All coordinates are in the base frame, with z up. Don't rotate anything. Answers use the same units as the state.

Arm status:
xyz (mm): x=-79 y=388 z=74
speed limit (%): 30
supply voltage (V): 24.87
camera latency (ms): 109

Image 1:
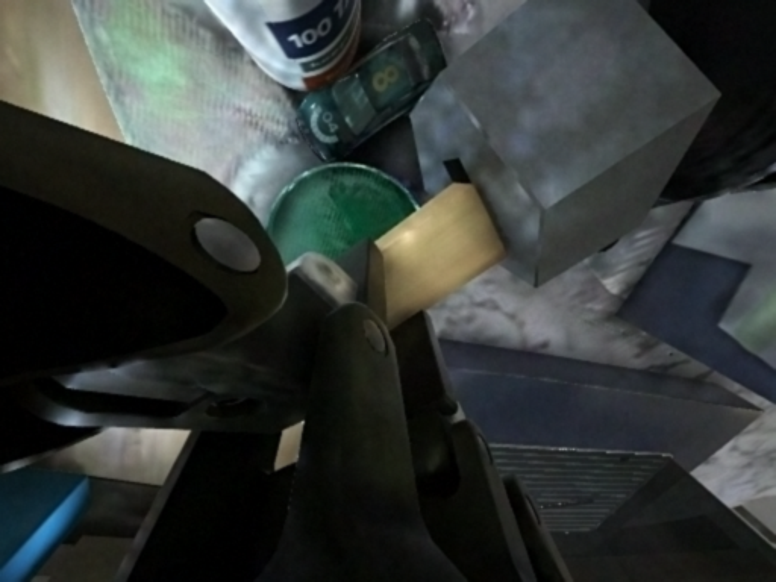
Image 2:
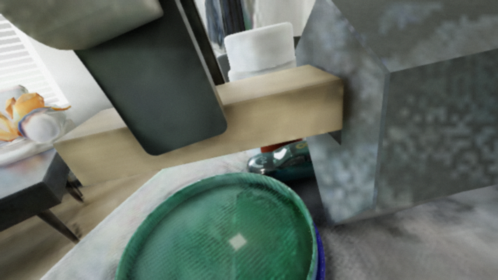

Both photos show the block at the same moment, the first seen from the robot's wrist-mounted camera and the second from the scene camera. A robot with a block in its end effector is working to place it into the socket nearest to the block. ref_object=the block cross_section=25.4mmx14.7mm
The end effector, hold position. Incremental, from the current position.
x=0 y=0 z=0

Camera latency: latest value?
109 ms
